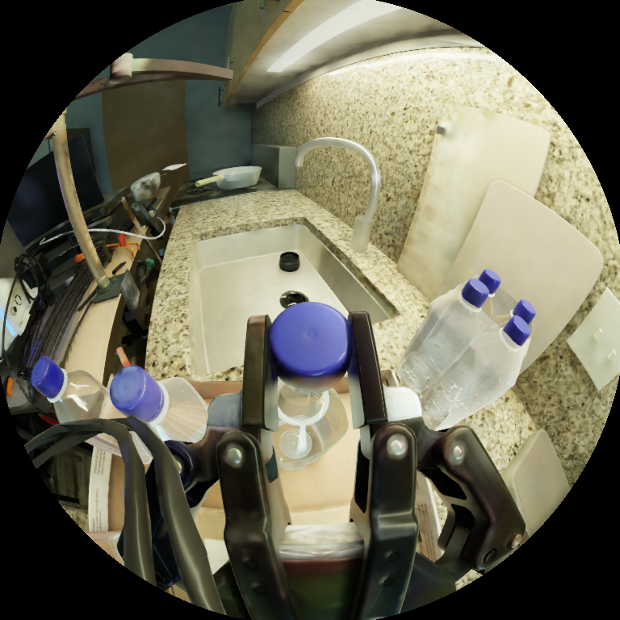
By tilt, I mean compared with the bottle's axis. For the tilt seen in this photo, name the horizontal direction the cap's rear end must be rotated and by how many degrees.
Right, 3.9°
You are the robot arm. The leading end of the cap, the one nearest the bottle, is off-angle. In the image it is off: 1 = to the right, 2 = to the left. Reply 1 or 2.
1
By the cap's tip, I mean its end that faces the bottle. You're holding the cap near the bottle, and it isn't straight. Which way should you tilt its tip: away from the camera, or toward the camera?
toward
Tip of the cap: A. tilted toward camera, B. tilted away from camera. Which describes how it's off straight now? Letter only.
B
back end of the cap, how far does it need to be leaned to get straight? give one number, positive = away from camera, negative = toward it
+10.7°
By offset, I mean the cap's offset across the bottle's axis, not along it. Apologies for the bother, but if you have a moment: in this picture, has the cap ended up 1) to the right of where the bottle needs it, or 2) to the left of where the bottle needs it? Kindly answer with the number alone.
1
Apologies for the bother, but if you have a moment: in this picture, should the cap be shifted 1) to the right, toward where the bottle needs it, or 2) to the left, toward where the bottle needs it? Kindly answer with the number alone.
2
